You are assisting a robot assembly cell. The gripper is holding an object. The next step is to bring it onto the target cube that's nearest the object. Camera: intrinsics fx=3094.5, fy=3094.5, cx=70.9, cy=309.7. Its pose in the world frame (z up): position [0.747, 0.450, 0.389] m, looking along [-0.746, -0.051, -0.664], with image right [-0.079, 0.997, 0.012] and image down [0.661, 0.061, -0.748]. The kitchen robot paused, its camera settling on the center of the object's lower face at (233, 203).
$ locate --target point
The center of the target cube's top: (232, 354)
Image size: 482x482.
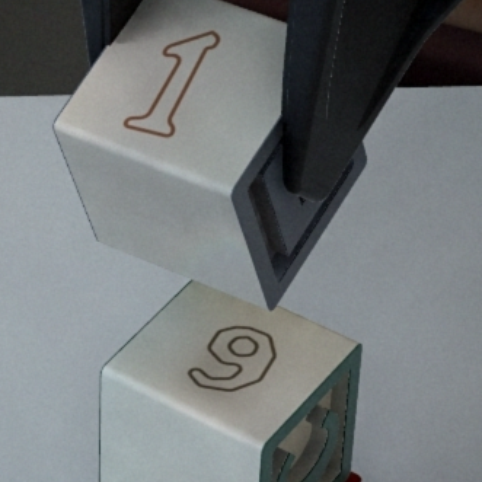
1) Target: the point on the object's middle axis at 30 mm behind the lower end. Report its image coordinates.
(196, 85)
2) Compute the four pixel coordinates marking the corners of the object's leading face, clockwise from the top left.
(197, 98), (369, 162), (271, 314), (98, 244)
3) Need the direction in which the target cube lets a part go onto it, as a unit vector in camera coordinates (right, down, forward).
[-0.01, 0.75, 0.66]
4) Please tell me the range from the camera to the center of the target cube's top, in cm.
48.7 cm
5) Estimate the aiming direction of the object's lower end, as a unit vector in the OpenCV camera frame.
[0.22, 0.53, 0.82]
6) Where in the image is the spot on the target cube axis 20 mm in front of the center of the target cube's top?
(238, 257)
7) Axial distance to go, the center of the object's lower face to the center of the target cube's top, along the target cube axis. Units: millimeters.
29.9 mm
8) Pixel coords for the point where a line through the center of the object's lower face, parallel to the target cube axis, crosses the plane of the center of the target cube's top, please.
(224, 349)
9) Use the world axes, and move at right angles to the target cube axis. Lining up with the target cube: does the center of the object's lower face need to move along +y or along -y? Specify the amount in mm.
+y, 1.3 mm
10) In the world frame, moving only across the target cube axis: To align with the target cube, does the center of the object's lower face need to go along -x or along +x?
+x
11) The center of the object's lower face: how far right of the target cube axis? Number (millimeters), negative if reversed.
-1.3
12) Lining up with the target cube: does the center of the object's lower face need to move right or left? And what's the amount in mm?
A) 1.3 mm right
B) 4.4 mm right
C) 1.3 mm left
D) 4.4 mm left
A
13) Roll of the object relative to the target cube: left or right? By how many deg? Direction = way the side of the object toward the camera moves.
Right, 1°
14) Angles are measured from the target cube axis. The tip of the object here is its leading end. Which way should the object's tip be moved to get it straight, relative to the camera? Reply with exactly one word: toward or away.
toward
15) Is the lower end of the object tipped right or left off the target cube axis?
Right
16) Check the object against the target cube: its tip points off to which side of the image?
Right
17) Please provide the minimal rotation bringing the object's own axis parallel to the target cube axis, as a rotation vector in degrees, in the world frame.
[-12, -16, 0]
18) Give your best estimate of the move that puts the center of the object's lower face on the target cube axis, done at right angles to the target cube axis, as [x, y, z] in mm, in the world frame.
[0.9, 1.3, 0.0]
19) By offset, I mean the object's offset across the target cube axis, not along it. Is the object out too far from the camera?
Yes
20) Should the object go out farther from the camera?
No
